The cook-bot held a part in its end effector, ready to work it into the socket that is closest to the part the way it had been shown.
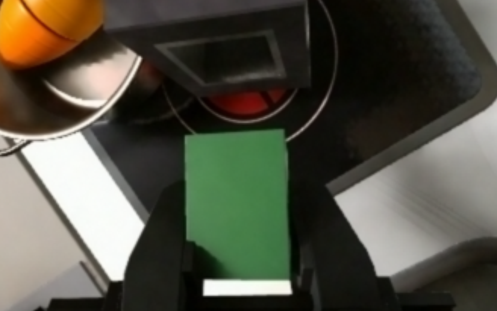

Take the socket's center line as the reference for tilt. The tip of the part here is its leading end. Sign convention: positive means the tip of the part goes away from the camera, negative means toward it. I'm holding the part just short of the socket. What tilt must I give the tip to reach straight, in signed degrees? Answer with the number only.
-5
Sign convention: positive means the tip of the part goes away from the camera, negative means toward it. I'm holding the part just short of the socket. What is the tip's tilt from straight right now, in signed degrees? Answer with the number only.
5
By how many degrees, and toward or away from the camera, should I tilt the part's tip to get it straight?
5 degrees, toward the camera.
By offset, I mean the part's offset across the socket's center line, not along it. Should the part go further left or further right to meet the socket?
left
